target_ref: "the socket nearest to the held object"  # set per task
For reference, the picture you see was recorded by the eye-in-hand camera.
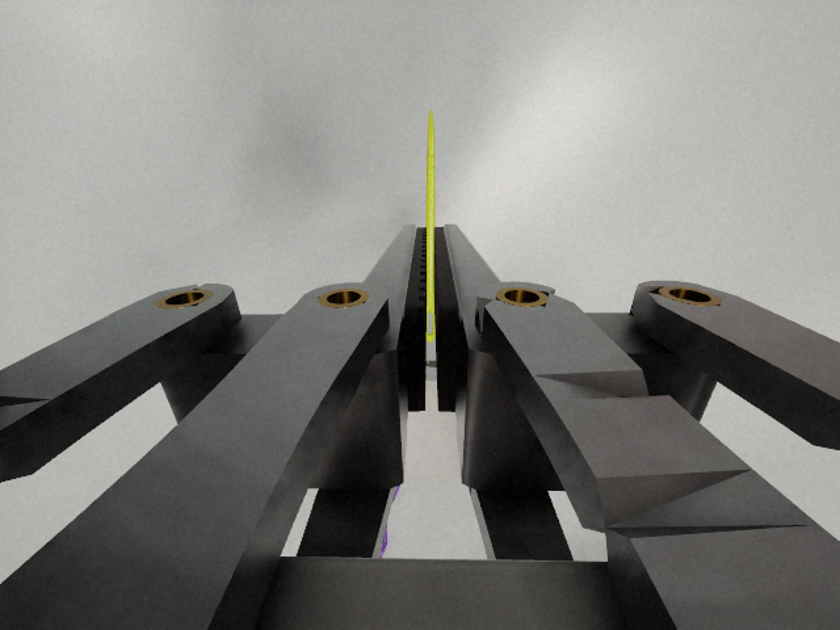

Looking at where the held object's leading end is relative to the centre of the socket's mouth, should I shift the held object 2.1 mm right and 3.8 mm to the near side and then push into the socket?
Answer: Not yet. Swing the held object's back end 5.9° right, pivoting on its leading end. Then make that move, and guide it straight in.
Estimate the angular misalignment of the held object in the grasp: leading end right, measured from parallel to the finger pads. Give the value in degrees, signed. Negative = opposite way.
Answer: -0.4
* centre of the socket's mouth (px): (433, 363)
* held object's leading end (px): (429, 342)
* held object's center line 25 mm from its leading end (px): (430, 276)
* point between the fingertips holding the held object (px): (430, 259)
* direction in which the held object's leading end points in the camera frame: [0.01, 0.91, 0.42]
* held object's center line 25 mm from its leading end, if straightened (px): (437, 276)
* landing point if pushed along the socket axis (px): (428, 357)
